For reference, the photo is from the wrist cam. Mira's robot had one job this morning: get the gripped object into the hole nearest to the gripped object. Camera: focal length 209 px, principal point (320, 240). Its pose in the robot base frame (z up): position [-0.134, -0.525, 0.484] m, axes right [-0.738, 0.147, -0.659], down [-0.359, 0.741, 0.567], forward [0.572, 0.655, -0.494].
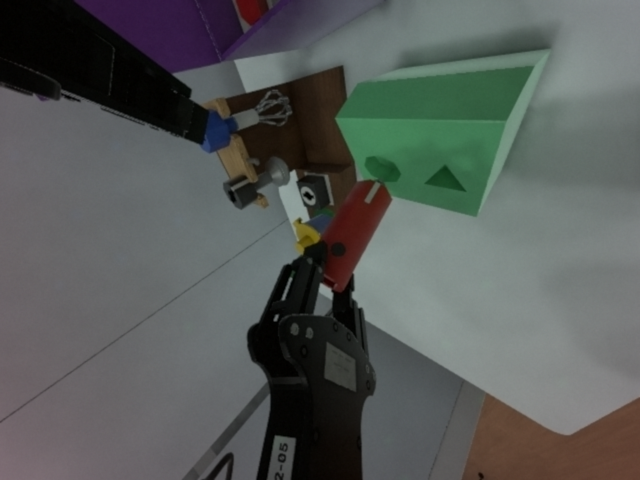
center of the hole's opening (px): (381, 169)
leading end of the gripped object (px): (379, 183)
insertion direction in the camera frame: [0.51, -0.85, 0.12]
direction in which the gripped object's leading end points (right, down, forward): [0.51, -0.78, 0.35]
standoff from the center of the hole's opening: 16.0 mm
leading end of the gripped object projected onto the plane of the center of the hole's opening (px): (387, 169)

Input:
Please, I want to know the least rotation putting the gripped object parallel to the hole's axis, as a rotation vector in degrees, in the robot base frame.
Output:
[-12, 5, -3]

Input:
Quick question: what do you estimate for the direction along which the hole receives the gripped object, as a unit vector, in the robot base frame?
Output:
[0.00, -0.47, -0.88]

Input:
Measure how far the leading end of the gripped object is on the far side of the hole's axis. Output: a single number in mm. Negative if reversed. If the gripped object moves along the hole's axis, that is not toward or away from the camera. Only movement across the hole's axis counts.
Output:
-5.6

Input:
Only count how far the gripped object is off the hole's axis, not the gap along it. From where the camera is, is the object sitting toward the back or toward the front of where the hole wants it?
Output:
front

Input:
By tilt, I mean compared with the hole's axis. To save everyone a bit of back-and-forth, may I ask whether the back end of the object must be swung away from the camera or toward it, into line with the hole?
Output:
Away

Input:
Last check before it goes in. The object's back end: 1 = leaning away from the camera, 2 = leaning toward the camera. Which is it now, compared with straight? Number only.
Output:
2

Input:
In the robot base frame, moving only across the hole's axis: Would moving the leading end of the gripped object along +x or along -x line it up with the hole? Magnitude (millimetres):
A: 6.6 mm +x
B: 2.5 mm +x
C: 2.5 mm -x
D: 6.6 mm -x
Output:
A

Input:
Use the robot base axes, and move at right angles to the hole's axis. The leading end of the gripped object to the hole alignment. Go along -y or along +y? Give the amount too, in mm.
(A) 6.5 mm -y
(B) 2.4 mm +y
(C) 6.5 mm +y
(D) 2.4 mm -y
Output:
B

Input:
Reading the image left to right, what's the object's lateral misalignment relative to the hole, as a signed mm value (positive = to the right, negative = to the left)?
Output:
+4.4 mm

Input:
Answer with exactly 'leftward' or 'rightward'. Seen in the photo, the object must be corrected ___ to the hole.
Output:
leftward
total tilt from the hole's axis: 14°
